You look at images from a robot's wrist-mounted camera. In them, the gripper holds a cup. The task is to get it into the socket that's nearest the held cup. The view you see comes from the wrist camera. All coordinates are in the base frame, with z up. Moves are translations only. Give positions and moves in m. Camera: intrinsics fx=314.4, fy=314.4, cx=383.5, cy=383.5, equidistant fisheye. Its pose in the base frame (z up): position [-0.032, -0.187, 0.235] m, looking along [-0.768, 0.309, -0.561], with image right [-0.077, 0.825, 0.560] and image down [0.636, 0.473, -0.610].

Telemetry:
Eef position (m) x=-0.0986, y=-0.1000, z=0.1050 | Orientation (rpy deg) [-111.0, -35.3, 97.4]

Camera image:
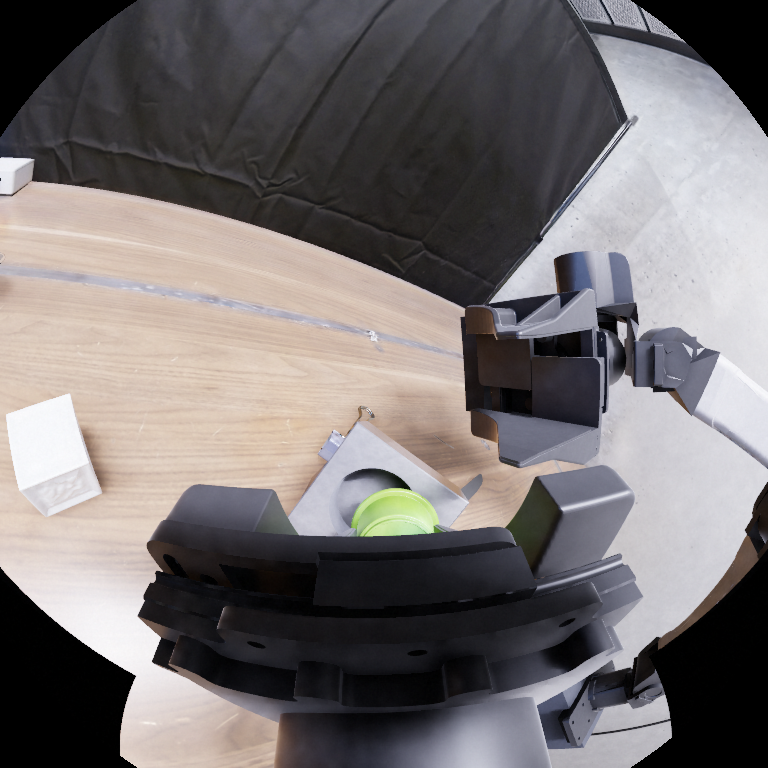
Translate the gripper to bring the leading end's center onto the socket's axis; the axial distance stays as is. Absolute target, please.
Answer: x=-0.1054, y=-0.1148, z=0.1021
